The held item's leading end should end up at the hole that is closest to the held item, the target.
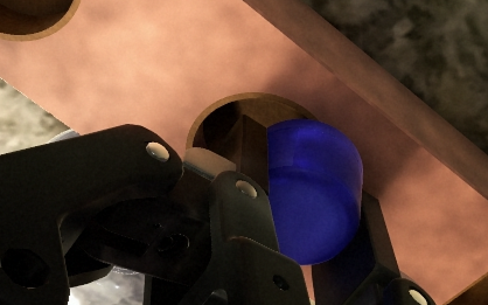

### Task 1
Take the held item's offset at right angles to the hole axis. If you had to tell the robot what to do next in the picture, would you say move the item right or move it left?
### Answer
I'd say move it left.
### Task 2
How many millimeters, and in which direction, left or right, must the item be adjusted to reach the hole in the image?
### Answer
11.8 mm, left
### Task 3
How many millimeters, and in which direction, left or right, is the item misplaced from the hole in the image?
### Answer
11.8 mm, right
